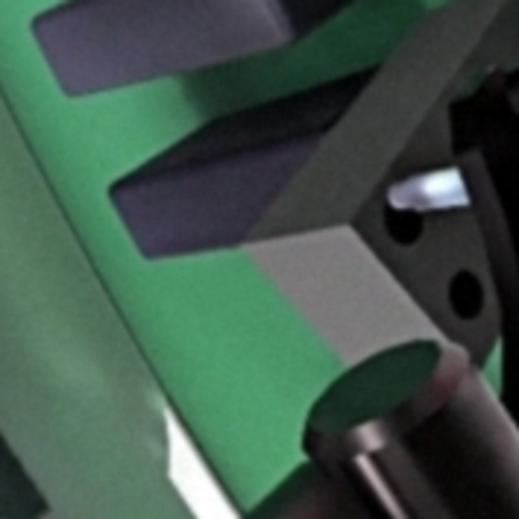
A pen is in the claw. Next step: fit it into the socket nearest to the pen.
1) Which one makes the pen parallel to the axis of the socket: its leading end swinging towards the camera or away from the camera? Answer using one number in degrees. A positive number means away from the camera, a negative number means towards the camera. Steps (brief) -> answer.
If it were straight, the pen would be seen about 44° from end-on
It's seen about 39° from end-on
Its rear end leans 44 - 39 = 5° towards the camera, so its leading end points away from the camera
Answer: -5
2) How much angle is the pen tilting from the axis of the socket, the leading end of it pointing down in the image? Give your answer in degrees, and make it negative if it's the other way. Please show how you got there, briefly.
Leading end at (398, 195)
20 mm back along its center line: (456, 186)
If it were straight, that would be at (460, 180)
The difference has a component of 4.9 px down in the image
At about 4.57 px/mm, that's 4.9 / 4.57 = 1.1 mm
Its rear end leans asin(1.1 / 20) = 3° that way, so its leading end points up in the image
Answer: -3
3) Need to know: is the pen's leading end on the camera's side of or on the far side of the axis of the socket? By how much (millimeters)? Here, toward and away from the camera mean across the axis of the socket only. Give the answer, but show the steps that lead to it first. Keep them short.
Leading end at (398, 195), socket at (403, 219)
Gap along the axis ≈ 4.4 mm
Pushed straight in, it lands at (385, 198)
Its miss has a component of 13.2 px towards the camera
Scale that way ≈ 3.12 px/mm
Offset = 13.2 / 3.12 = 4.2 mm
Answer: camera's side, 4.2 mm
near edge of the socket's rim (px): (384, 223)
